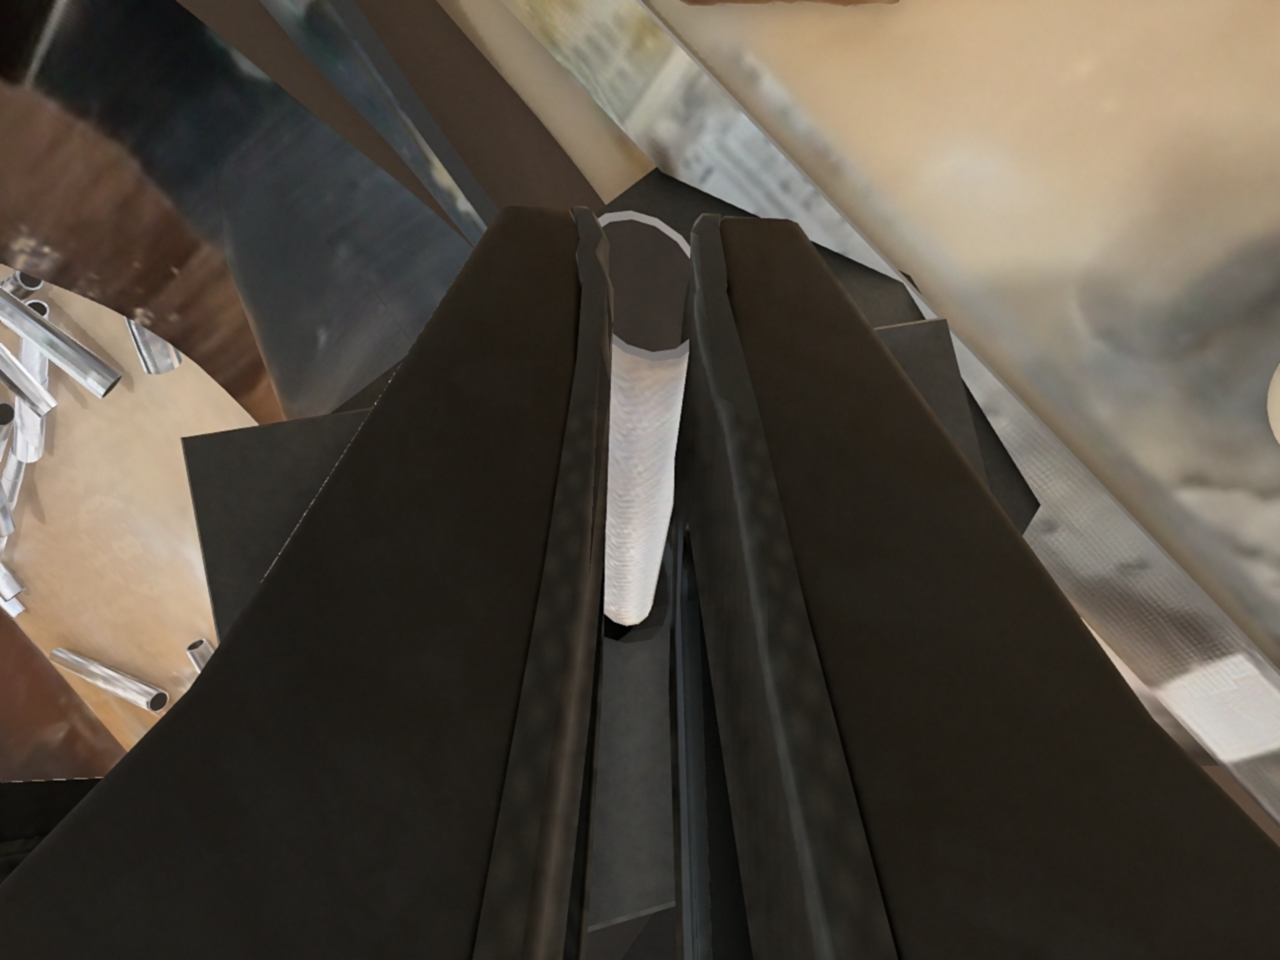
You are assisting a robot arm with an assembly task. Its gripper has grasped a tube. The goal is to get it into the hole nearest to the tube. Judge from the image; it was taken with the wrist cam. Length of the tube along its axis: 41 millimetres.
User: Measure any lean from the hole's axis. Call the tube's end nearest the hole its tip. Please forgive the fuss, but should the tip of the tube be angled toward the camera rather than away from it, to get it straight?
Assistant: Yes
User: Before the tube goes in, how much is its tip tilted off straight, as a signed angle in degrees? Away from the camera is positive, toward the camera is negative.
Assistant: +7°
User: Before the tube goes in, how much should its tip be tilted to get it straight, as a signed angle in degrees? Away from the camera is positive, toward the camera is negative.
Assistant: -7°
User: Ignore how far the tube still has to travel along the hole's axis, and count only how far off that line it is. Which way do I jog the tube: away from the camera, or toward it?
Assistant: away
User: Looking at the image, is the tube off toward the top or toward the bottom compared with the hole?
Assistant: It's off toward the bottom of the image.
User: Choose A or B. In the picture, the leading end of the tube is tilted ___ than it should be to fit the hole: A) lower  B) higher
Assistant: A
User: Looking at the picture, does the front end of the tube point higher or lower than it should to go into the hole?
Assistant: lower
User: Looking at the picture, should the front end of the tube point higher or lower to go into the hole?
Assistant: higher
